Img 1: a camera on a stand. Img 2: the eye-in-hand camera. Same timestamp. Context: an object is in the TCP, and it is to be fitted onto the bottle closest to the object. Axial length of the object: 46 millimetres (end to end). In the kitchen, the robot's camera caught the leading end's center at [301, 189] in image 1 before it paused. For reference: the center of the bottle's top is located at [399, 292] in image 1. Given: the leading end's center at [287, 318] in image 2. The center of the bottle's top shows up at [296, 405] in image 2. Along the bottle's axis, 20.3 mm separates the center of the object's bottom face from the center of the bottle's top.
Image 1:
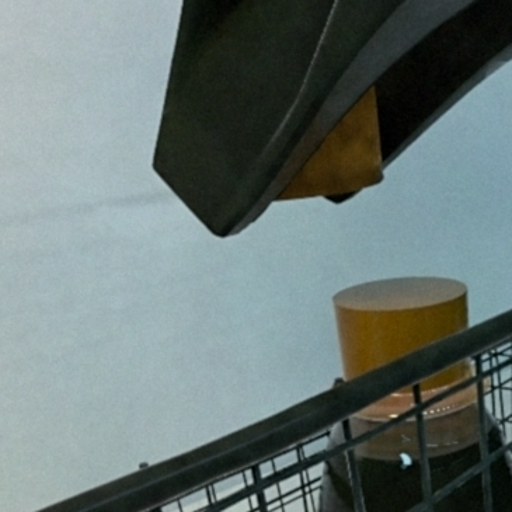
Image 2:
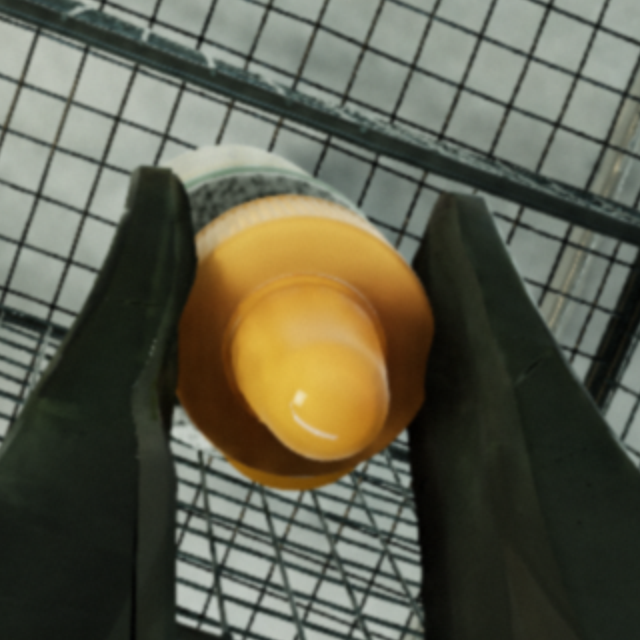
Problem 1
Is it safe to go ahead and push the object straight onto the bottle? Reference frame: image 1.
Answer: Not yet. Move the object 16 mm right and 4 mm towards the camera. Then guide it straight on.
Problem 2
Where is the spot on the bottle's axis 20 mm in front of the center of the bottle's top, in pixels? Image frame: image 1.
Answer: [390, 184]
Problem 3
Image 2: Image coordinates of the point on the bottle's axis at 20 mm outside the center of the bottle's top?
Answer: [315, 444]
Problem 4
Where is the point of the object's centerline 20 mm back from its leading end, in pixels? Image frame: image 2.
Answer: [303, 352]
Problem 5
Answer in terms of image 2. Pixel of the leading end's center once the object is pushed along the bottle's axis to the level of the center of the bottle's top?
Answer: [271, 291]
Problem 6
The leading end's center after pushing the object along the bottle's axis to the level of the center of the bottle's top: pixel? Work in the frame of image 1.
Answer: [312, 295]
